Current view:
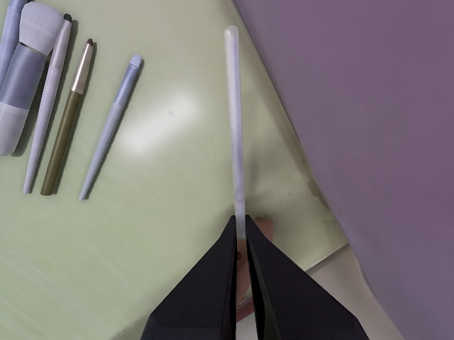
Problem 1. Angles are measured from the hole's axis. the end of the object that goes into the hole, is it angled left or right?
right
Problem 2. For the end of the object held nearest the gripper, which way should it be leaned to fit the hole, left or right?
right
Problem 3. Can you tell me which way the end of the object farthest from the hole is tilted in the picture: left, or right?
Left
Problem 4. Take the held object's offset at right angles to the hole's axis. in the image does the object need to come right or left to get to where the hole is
left
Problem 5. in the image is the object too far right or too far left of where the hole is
too far right
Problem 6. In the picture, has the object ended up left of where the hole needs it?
No
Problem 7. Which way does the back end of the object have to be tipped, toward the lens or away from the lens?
Away from the lens
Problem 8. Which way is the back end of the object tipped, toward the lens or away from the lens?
Toward the lens
